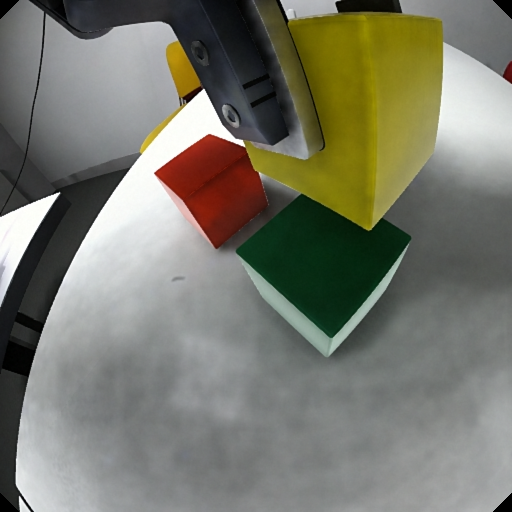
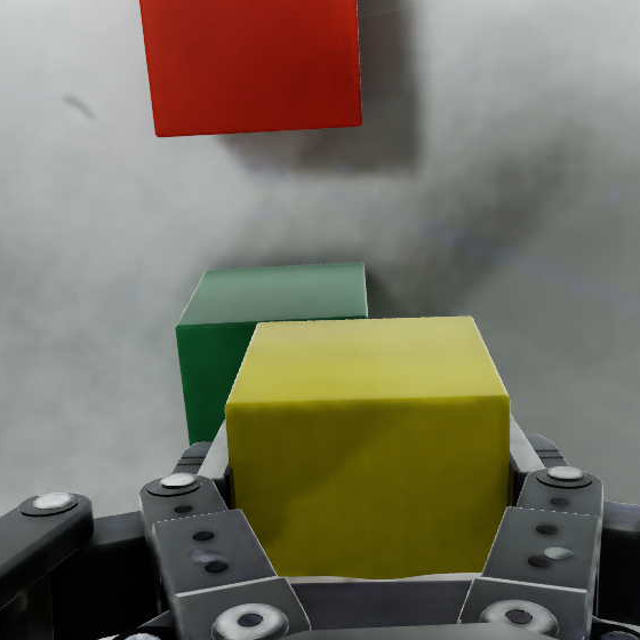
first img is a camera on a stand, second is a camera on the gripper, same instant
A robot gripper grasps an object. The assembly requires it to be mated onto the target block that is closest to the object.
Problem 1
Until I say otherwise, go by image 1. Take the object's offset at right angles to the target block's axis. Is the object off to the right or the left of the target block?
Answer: It's off to the right.
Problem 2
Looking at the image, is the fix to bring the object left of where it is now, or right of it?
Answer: The fix is to bring it left.
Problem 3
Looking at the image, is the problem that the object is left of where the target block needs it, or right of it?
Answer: It's right of it.
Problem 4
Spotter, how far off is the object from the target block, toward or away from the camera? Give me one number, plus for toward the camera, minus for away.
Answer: -22.8 mm
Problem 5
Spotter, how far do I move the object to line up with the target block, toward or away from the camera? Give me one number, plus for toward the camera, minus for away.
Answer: +22.8 mm
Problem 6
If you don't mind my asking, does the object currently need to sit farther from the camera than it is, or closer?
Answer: closer
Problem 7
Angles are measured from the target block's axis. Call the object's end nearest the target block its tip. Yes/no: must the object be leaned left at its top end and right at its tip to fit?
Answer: no
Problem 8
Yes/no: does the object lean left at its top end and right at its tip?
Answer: yes
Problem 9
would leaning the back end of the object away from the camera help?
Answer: no
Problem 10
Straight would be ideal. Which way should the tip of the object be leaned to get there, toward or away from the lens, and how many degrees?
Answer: Away from the lens, 2°
